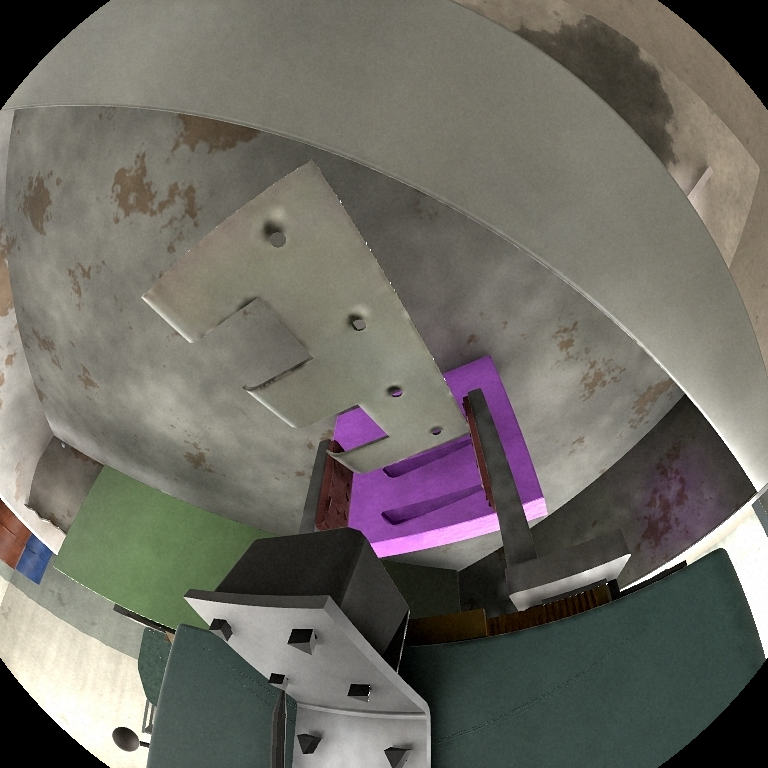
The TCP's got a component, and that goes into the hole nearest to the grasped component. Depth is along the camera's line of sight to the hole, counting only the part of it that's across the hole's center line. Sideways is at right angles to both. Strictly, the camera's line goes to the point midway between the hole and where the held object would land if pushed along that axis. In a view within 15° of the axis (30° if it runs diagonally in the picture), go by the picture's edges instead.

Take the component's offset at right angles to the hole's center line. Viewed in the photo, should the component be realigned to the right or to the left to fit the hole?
Left

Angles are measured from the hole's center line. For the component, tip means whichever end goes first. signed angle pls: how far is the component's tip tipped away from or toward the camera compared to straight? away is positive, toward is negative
+11.5°

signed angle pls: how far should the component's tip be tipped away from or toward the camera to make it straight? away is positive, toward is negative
-11.5°

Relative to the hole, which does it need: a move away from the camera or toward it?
toward
